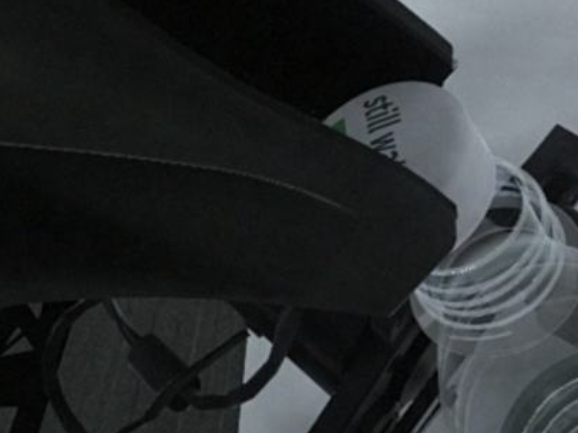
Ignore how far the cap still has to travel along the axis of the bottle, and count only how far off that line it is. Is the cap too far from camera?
Yes
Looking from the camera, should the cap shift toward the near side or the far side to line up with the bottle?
Near side
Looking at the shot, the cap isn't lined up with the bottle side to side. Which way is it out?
Left
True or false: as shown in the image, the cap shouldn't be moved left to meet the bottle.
True
